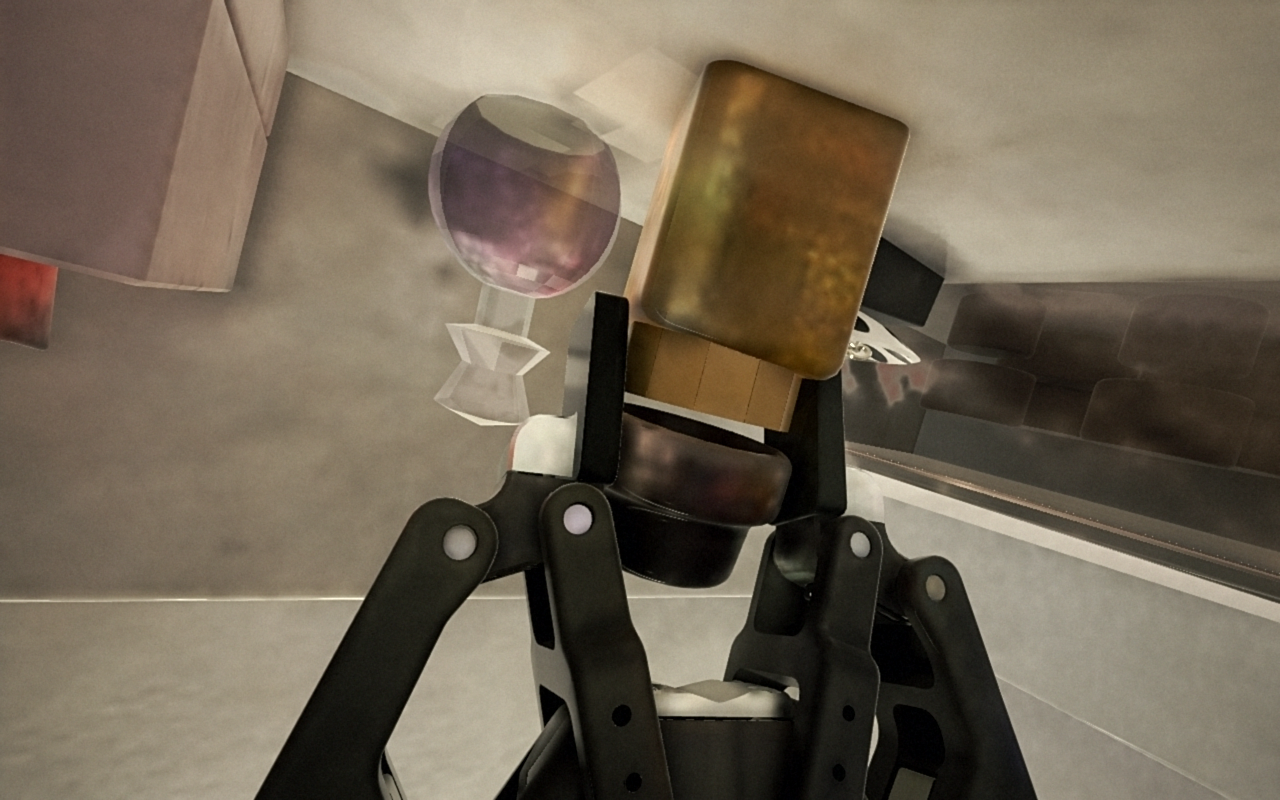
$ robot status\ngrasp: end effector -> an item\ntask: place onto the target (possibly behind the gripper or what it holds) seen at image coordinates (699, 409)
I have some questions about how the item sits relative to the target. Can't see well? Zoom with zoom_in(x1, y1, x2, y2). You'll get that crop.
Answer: zoom_in(510, 260, 830, 580)
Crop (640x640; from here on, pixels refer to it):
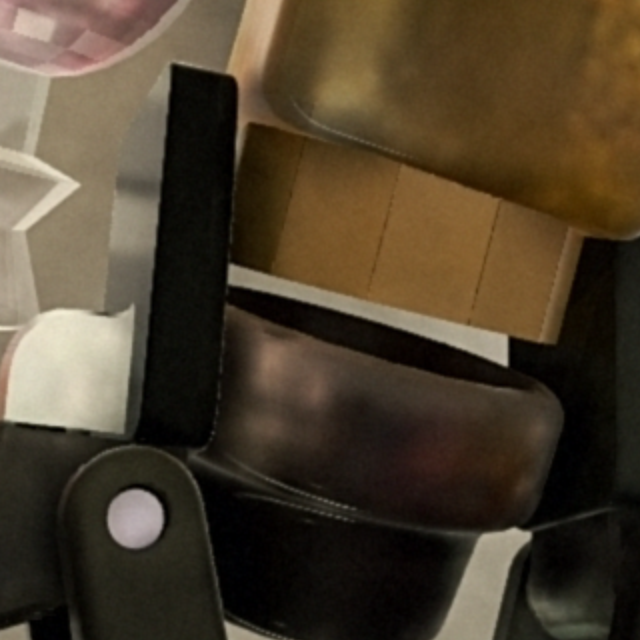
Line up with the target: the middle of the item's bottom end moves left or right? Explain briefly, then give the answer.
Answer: Leading end at [364, 331], target at [379, 299]
Gap along the axis ≈ 3.9 mm
Pushed straight on, it lands at [373, 297]
Its miss has a component of 6.6 px left
Scale that way ≈ 9.1 px/mm
Offset = 6.6 / 9.1 = 0.7 mm
Final answer: Right
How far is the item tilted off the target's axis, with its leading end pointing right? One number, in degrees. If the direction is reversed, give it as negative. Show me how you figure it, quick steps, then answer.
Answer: Leading end at [364, 331]
30 mm back along its center line: [289, 586]
If it were straight, that would be at [298, 592]
The difference has a component of 10.5 px left
At about 8.99 px/mm, that's 10.5 / 8.99 = 1.2 mm
Its tail end leans asin(1.2 / 30) = 2° that way, so its leading end points right
Final answer: +2
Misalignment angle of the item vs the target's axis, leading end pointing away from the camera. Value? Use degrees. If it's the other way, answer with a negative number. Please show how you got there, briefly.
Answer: Leading end at [364, 331]
30 mm back along its center line: [289, 586]
If it were straight, that would be at [298, 592]
The difference has a component of 3.4 px farther from the camera
At about 2.47 px/mm, that's 3.4 / 2.47 = 1.4 mm
Its tail end leans asin(1.4 / 30) = 3° that way, so its leading end points closer to the camera
Final answer: -3
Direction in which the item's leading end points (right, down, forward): [0.28, -0.96, -0.08]
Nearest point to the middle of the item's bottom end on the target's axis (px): [371, 333]
